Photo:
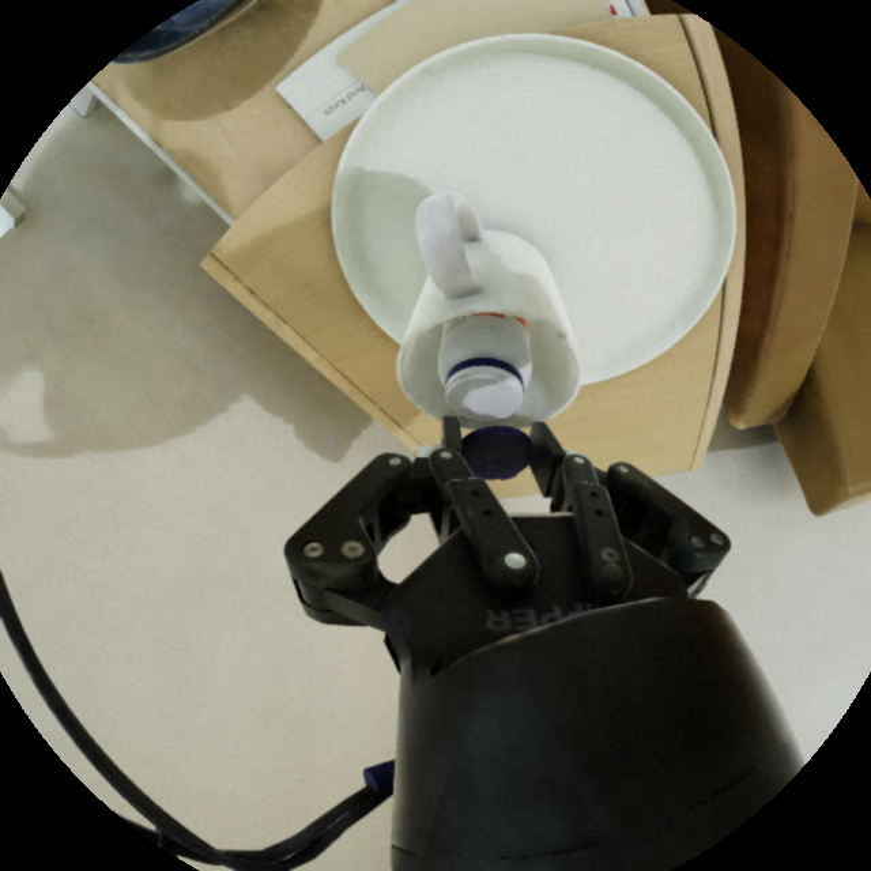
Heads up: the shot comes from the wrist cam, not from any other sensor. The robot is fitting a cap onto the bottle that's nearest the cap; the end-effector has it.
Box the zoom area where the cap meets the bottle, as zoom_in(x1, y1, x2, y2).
zoom_in(400, 340, 560, 500)
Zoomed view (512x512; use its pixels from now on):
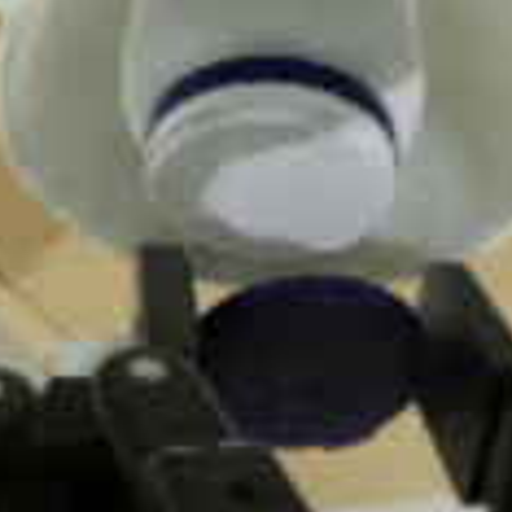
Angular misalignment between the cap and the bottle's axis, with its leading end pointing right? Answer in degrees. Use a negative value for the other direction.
-6.3
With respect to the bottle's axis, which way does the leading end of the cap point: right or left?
left
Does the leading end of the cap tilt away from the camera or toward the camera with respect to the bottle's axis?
away
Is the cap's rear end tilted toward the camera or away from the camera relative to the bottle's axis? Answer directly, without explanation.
toward
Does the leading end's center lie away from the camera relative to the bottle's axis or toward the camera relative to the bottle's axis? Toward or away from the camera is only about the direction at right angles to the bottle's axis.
away
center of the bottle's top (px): (268, 199)
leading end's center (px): (304, 360)
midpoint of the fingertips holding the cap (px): (298, 302)
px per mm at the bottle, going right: 6.7
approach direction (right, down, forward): [0.11, -0.86, 0.51]
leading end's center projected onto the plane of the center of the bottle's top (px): (306, 264)
